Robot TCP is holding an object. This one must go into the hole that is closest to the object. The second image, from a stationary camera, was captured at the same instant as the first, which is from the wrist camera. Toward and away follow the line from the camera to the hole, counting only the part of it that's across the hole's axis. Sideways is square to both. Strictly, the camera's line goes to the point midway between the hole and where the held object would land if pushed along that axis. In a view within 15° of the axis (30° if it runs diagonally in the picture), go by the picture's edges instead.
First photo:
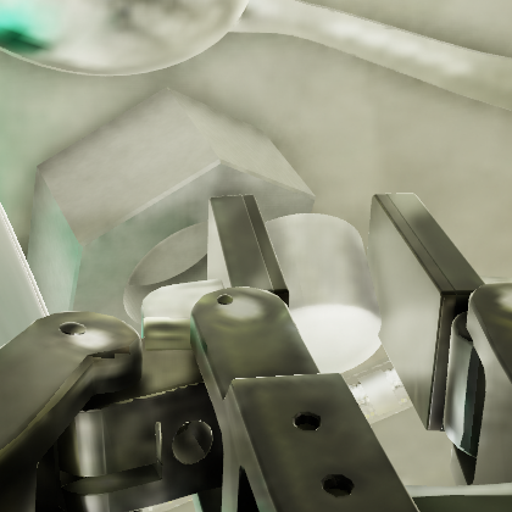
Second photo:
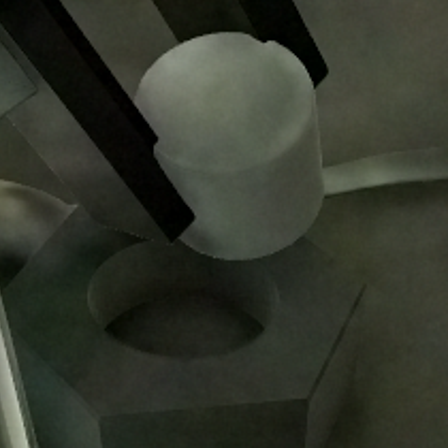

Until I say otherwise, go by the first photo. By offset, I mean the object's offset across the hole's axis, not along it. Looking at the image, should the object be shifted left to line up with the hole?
Yes
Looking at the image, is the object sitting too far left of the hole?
No
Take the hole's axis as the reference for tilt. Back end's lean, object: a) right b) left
b
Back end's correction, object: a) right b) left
a
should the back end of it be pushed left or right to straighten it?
right
